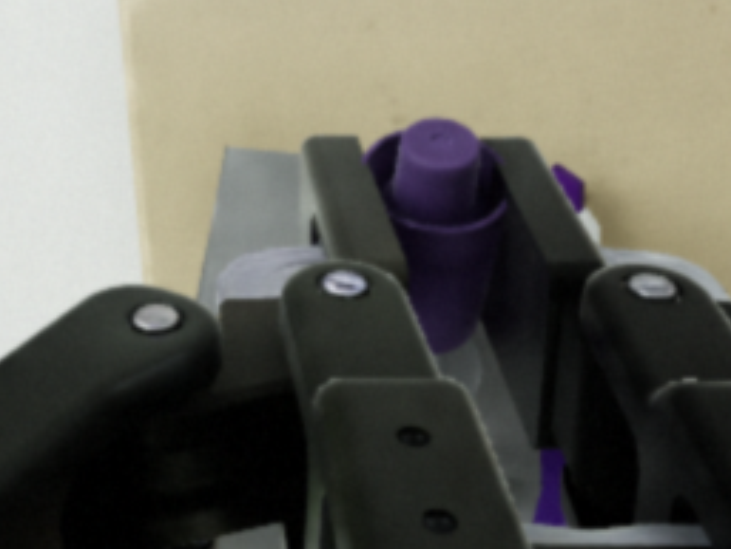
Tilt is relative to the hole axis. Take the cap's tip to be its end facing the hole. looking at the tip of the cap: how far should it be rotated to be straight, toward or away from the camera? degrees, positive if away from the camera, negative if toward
+3°
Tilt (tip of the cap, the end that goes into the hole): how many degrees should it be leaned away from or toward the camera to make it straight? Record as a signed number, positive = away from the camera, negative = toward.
3°
